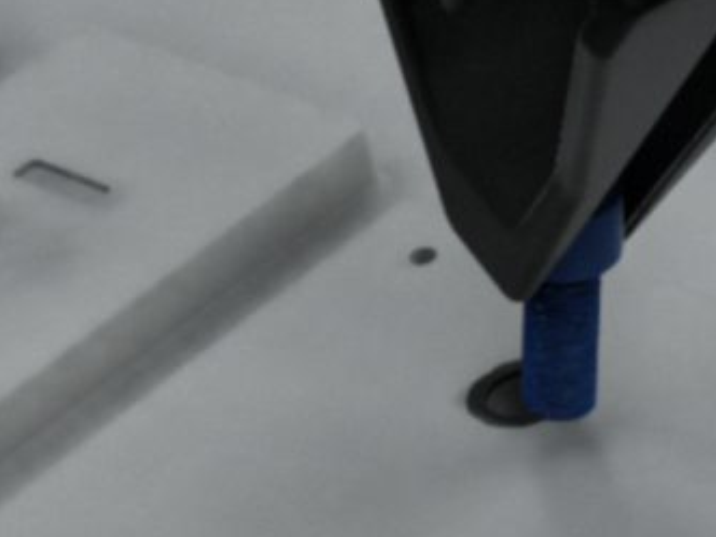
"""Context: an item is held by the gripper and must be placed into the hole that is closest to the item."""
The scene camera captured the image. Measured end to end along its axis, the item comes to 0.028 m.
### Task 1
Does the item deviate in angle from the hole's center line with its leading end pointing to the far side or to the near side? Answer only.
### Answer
Far side

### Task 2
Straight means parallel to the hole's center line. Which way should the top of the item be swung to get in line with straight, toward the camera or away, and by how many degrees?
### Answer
Away from the camera, 4.4°

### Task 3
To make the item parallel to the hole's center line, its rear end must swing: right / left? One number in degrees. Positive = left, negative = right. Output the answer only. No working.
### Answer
9.2

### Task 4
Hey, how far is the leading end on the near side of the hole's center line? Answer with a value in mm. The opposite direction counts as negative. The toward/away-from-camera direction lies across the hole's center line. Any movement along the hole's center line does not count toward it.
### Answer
9.5

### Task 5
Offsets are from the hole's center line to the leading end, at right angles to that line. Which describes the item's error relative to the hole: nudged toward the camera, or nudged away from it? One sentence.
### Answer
It's nudged toward the camera.
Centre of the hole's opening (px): (524, 391)
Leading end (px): (558, 399)
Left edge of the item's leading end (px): (520, 402)
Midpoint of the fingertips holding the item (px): (528, 230)
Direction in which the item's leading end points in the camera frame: [0.03, 0.79, 0.62]
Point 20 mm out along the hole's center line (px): (490, 242)
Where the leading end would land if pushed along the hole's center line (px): (566, 434)
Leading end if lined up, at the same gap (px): (516, 357)
